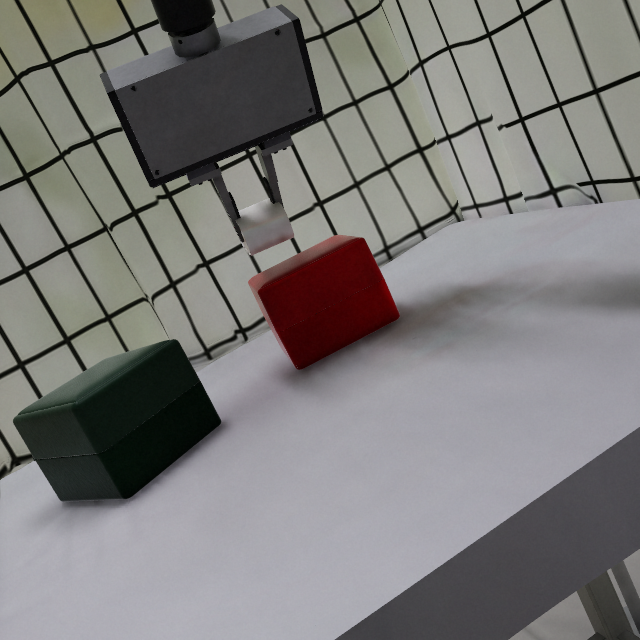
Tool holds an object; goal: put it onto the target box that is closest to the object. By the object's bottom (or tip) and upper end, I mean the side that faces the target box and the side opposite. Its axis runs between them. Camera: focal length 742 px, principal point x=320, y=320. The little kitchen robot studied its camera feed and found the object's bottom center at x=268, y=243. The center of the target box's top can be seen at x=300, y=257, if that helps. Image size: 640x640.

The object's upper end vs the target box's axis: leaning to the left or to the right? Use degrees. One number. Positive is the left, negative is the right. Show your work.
Bottom at x=268, y=243
30 mm back along its center line: x=256, y=213
If it were straight, that would be at x=253, y=213
The difference has a component of 2.6 px to the right
At about 1.1 px/mm, that's 2.6 / 1.1 = 2.4 mm
Its upper end leans asin(2.4 / 30) = 5° that way, so its bottom points to the left
Answer: -5

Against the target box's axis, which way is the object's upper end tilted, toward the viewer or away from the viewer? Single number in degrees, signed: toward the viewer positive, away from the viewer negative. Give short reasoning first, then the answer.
If it were straight, the object would be seen about 85° from end-on
It's seen about 76° from end-on
Its upper end leans 85 - 76 = 9° toward the viewer, so its bottom points away from the viewer
Answer: 9

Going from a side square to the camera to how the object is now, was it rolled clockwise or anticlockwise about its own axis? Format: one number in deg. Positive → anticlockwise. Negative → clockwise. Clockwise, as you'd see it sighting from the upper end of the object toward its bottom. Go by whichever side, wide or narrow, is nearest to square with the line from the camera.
6
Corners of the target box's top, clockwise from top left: x=253, y=274, x=332, y=235, x=352, y=237, x=263, y=282
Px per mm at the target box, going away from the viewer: 0.1
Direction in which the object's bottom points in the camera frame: [0.34, 0.87, 0.35]
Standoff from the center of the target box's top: 22.5 mm
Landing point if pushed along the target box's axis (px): x=279, y=265
